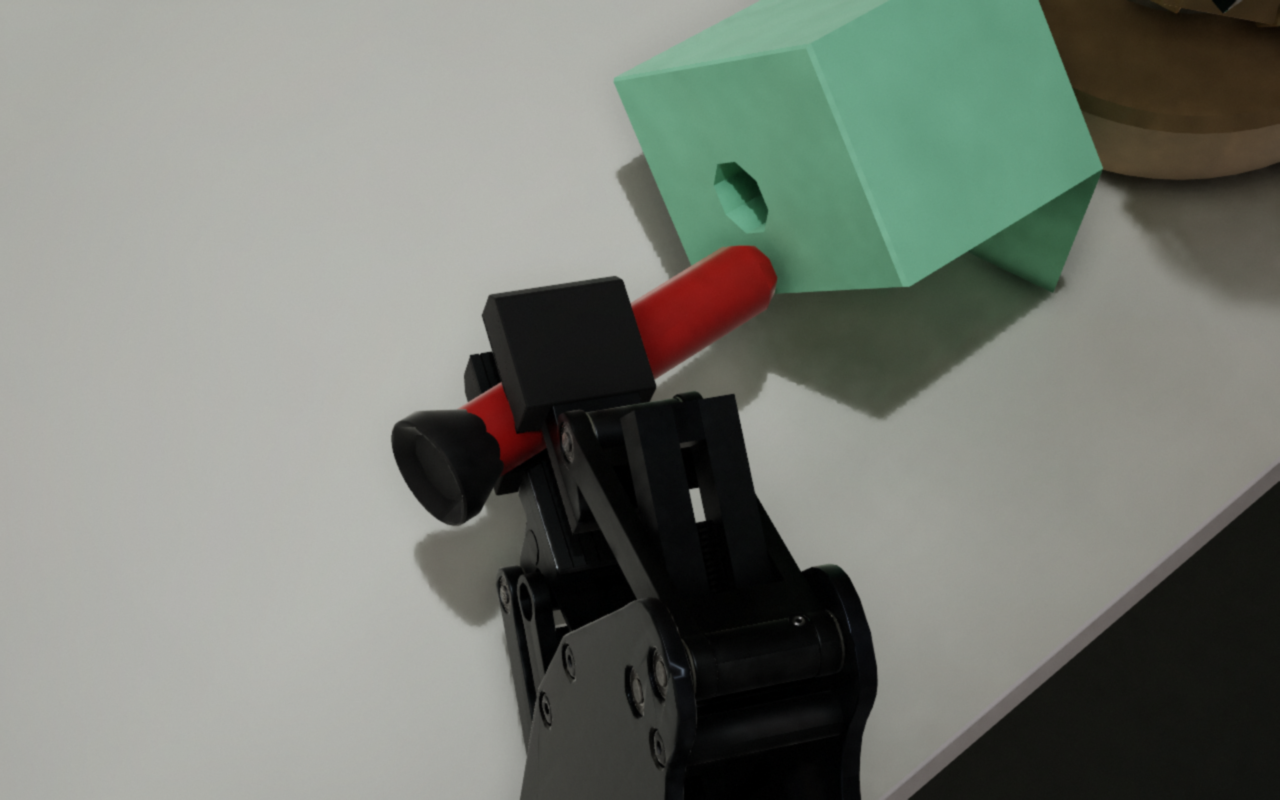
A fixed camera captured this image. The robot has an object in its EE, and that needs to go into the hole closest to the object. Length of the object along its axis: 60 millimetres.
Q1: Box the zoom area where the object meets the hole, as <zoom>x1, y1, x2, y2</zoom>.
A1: <zoom>510, 80, 850, 420</zoom>
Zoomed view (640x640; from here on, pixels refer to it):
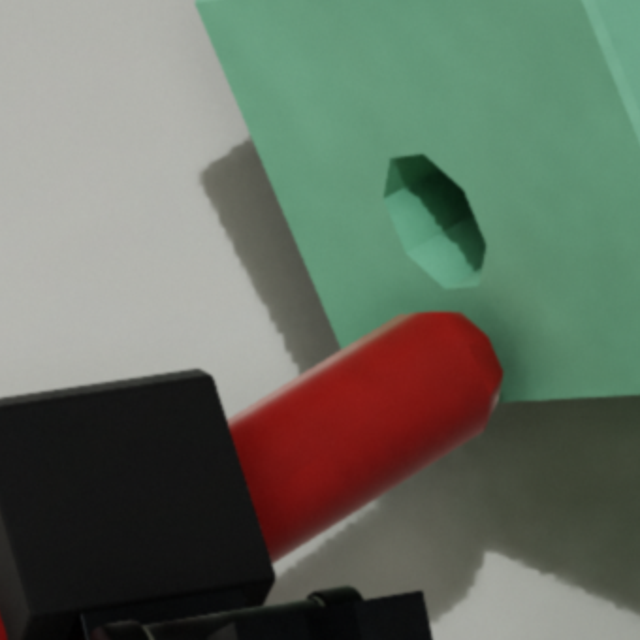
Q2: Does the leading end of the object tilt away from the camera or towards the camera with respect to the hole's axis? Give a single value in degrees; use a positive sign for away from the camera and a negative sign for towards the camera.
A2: -1
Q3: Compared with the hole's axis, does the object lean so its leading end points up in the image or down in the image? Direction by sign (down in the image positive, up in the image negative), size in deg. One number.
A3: -1
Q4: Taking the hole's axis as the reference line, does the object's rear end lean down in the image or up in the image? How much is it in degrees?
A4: 1 degree down
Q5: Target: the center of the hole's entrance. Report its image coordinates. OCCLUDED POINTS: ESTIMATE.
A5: [434, 222]
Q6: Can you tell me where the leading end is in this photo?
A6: [471, 354]
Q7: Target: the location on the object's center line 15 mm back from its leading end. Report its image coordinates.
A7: [322, 446]
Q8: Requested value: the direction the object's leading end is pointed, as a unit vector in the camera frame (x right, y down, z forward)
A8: [0.75, -0.47, 0.46]
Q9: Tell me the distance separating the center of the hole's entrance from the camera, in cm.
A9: 42.3 cm
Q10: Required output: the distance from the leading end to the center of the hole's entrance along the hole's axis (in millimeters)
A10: 2.2
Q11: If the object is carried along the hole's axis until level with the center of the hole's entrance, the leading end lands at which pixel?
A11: [492, 341]
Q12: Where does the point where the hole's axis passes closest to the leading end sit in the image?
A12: [412, 234]
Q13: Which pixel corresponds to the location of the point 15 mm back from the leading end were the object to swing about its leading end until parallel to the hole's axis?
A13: [320, 442]
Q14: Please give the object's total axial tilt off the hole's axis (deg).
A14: 1
